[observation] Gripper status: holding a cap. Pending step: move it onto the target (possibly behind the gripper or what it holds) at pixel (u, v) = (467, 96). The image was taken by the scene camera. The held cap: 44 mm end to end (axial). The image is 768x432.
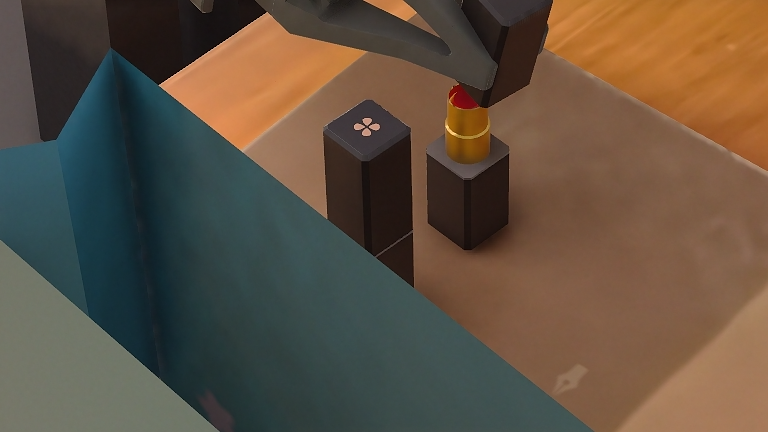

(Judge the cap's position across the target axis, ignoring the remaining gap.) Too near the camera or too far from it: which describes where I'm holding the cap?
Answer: Too far from it.

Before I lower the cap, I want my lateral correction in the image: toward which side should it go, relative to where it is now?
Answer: The left.

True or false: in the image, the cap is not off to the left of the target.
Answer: True

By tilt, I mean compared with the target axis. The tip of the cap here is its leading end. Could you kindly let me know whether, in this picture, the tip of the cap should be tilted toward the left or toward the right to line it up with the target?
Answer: The tip should be tilted toward the right.

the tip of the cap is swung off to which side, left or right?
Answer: left

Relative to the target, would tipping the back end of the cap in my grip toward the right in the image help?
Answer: No

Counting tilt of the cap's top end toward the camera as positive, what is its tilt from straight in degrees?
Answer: 10°

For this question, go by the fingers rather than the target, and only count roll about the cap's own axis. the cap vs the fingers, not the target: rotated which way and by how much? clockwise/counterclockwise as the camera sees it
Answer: clockwise, 5°

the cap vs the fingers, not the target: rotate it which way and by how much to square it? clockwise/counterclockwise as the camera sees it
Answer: counterclockwise, 5°
